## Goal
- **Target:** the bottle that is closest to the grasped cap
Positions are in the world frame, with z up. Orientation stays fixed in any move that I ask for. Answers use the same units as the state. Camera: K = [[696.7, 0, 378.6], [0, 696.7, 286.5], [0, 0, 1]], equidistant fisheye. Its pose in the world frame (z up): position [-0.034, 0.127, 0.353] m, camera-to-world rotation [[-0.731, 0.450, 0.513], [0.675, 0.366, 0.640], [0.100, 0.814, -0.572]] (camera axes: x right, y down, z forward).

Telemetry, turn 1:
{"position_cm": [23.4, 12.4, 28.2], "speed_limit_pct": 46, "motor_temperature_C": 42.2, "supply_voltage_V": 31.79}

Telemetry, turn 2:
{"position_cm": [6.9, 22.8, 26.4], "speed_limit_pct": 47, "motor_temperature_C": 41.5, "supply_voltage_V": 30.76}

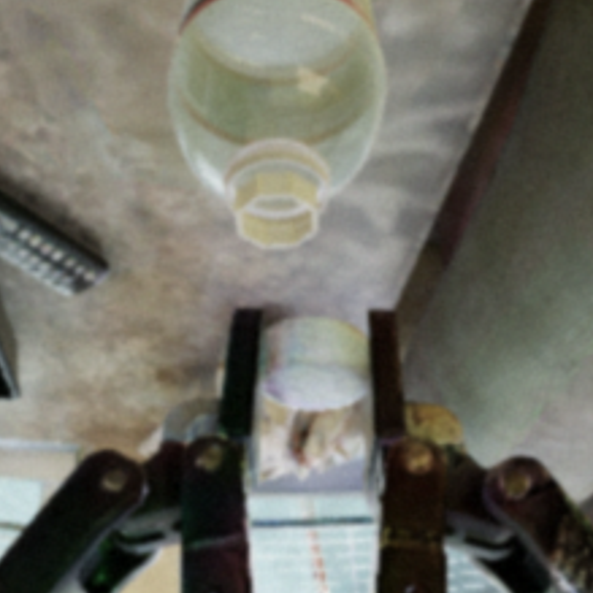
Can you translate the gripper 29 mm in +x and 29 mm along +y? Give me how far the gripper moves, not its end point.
[2.9, 2.9, 0.0]
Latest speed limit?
47%
